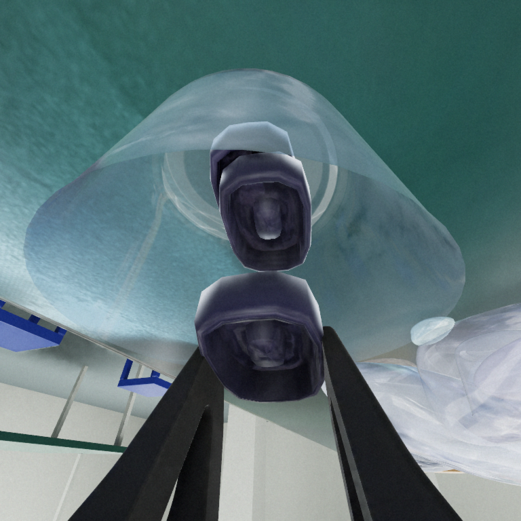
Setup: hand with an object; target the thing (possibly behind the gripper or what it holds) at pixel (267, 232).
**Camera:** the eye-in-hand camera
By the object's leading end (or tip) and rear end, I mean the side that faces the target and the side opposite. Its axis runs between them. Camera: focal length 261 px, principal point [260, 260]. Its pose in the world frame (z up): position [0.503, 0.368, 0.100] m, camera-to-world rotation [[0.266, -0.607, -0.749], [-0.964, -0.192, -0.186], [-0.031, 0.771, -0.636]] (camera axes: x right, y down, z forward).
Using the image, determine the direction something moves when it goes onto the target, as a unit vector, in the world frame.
[0.00, 0.00, -1.00]

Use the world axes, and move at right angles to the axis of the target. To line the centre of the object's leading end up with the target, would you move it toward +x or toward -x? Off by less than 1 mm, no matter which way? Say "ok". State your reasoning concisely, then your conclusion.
Move to the right ≈ -0.1 mm, along [0.28, -0.96, 0.00]
Move away from the viewer ≈ -6.8 mm, along [-0.96, -0.28, 0.00]
x: -0.1 × 0.28 + -6.8 × -0.96 = 6.5 mm
Answer: +x

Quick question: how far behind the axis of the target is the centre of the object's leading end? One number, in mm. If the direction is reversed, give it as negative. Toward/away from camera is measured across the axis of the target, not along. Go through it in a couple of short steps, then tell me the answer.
Leading end at [266, 326], target at [267, 232]
Gap along the axis ≈ 33.6 mm
Pushed straight on, it lands at [267, 245]
Its miss has a component of 12.7 px away from the viewer
Scale that way ≈ 1.86 px/mm
Offset = 12.7 / 1.86 = 6.8 mm
Answer: 6.8

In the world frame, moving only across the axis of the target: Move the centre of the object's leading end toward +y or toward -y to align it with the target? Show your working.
Move to the right ≈ -0.1 mm, along [0.28, -0.96, 0.00]
Move away from the viewer ≈ -6.8 mm, along [-0.96, -0.28, 0.00]
y: -0.1 × -0.96 + -6.8 × -0.28 = 2.0 mm
Answer: +y

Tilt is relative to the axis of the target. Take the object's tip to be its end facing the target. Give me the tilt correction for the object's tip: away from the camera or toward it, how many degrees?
Toward the camera, 9°

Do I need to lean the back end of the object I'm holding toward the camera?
No.

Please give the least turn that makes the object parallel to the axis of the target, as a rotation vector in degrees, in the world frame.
[2, -9, 0]

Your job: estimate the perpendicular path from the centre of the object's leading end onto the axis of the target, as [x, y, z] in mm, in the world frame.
[6.5, 2.0, 0.0]

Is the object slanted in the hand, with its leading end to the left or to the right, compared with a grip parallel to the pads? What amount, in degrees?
1° right

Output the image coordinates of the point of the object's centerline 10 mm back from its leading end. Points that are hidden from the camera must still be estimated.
[266, 357]

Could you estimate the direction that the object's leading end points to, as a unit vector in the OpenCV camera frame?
[0.02, -0.66, 0.75]

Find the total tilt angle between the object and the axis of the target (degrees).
9
